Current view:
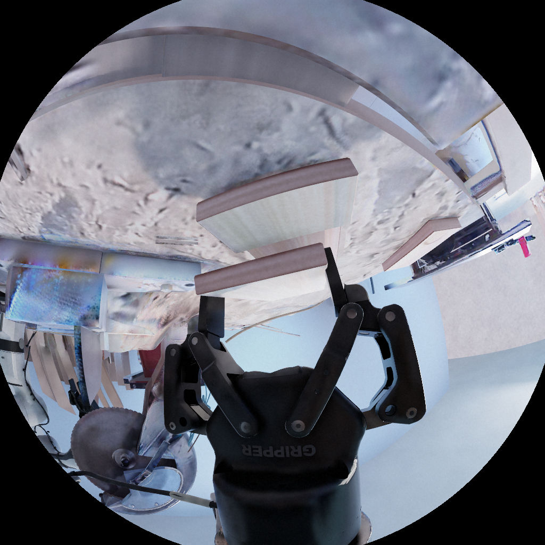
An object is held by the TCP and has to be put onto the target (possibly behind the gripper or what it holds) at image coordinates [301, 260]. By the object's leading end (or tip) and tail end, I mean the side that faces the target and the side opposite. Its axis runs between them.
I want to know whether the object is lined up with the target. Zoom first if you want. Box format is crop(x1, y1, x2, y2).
crop(70, 170, 400, 500)
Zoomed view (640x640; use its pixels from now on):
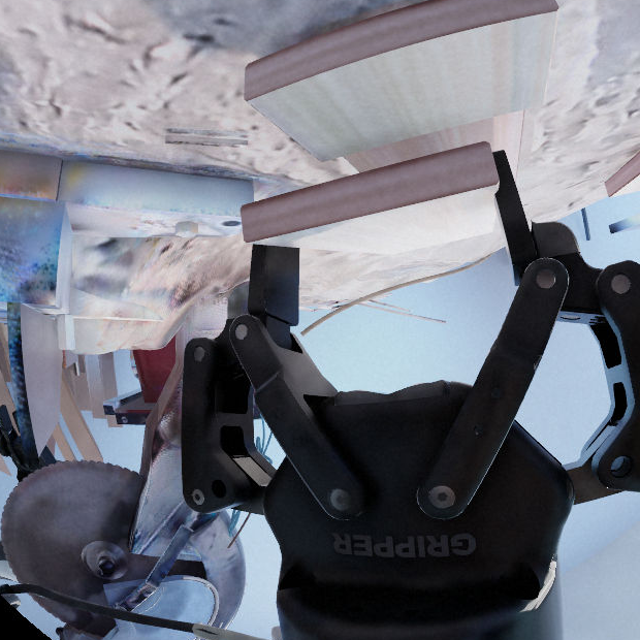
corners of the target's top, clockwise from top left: (306, 125), (531, 64), (514, 200), (413, 223)
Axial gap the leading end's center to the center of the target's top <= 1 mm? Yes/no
no
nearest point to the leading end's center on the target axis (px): (456, 207)
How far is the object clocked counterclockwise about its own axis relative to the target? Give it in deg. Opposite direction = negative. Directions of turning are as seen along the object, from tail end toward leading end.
0
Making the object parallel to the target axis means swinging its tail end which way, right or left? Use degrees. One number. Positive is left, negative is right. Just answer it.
+1
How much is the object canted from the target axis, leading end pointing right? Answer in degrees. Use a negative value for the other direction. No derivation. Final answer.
-1
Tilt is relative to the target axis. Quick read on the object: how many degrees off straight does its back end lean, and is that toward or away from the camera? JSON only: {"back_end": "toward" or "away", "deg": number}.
{"back_end": "away", "deg": 6}
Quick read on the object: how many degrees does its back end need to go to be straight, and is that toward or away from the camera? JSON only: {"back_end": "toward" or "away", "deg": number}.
{"back_end": "toward", "deg": 6}
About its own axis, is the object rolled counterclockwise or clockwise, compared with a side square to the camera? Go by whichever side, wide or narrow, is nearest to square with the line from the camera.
counterclockwise
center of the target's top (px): (449, 175)
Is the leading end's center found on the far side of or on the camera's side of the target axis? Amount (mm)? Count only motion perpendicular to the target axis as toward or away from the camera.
5.3 mm to the camera's side
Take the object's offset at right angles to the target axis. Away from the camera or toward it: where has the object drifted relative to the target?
Toward it
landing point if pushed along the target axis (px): (408, 180)
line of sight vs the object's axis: 81 degrees
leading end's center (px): (414, 213)
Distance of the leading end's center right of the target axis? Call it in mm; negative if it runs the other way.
-21.2
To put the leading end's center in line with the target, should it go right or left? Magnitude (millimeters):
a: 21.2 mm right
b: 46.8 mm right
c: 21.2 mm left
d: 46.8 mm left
a
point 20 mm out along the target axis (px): (457, 212)
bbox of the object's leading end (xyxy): [239, 139, 490, 238]
